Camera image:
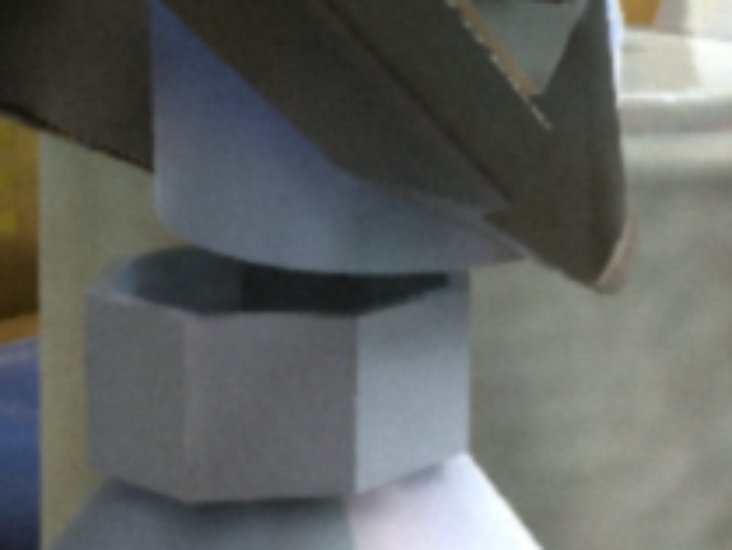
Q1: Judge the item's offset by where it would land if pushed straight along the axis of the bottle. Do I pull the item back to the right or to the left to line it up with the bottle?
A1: left

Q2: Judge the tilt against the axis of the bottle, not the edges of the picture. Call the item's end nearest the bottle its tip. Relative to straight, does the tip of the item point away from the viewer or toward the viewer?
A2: away

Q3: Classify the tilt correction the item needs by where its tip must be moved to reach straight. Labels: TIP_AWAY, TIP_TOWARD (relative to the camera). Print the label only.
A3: TIP_TOWARD

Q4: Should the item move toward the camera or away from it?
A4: toward

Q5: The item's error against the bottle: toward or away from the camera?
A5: Away

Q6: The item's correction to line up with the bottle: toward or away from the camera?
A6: Toward
